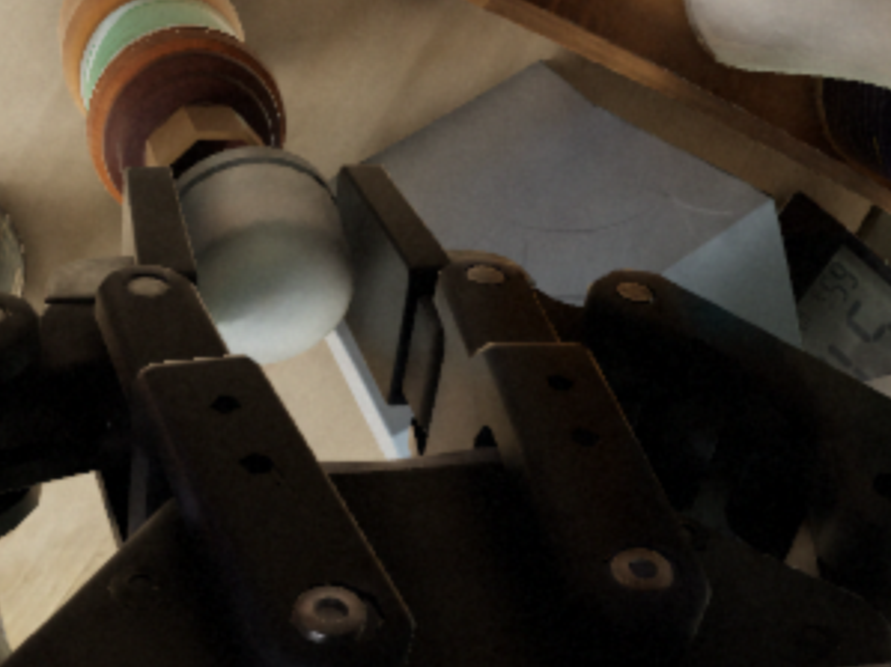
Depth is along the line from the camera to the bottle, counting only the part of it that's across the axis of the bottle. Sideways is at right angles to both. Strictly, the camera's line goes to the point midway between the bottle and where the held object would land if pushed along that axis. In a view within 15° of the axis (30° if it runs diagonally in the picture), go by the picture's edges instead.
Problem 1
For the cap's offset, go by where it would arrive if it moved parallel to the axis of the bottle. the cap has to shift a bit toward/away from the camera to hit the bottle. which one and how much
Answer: away, 3.8 mm
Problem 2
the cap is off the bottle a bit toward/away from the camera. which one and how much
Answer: toward, 3.8 mm
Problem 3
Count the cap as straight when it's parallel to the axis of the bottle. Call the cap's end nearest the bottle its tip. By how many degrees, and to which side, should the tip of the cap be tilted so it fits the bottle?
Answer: 6.5° to the left
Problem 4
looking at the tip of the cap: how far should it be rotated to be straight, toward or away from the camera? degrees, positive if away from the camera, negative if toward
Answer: +9.7°
